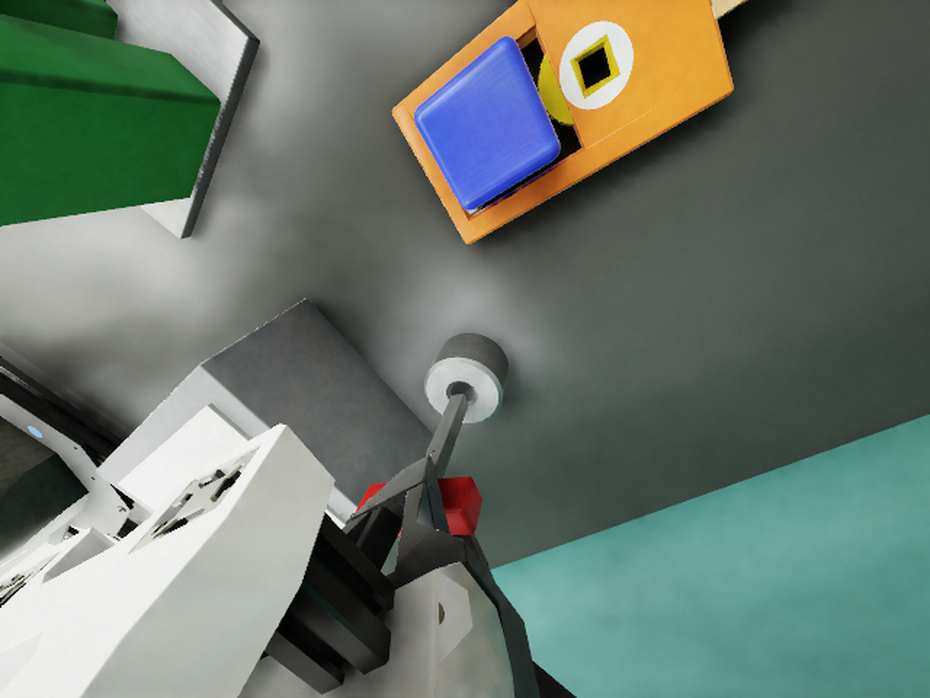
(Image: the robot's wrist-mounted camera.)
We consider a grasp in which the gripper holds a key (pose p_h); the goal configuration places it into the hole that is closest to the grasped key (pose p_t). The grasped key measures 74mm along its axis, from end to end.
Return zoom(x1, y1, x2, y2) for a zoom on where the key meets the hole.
zoom(390, 340, 540, 490)
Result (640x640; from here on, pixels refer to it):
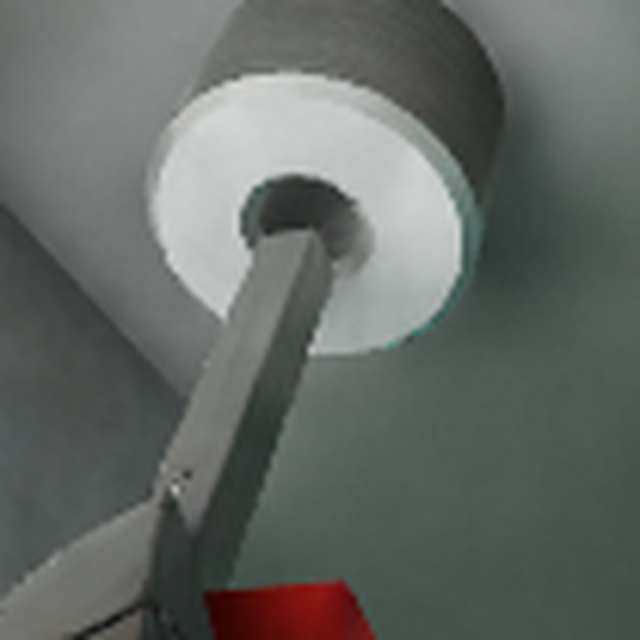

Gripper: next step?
It's lined up and straight, so slide it straight in.
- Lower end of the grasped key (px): (298, 255)
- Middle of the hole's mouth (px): (306, 230)
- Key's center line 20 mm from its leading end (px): (257, 362)
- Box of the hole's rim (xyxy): [244, 176, 368, 282]
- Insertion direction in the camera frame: [0.22, -0.49, 0.84]
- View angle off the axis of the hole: 39°
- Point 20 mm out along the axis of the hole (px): (267, 334)
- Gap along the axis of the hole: 5.0 mm
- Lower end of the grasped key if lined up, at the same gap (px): (297, 254)
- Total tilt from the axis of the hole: 1°
